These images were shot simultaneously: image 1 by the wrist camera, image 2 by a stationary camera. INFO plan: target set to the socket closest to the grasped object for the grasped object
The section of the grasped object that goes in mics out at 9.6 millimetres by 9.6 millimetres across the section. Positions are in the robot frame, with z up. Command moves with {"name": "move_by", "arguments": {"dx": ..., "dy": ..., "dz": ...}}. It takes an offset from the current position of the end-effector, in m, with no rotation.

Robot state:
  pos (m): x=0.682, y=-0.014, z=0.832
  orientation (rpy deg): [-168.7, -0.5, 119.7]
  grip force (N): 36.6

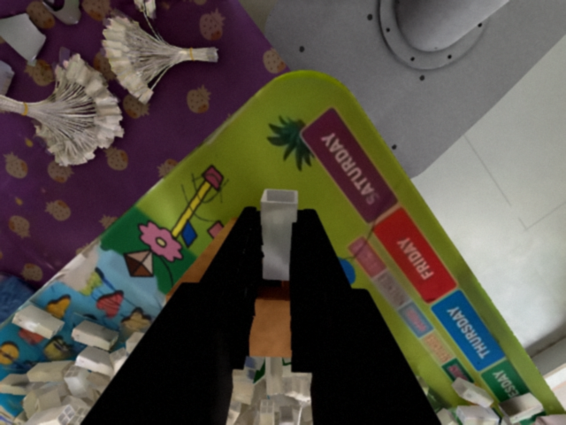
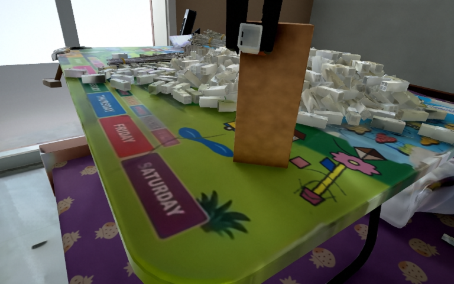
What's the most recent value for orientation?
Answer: [-168.7, -0.5, 119.7]

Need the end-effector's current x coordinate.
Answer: 0.682

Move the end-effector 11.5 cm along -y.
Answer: {"name": "move_by", "arguments": {"dx": 0.000, "dy": -0.115, "dz": 0.000}}
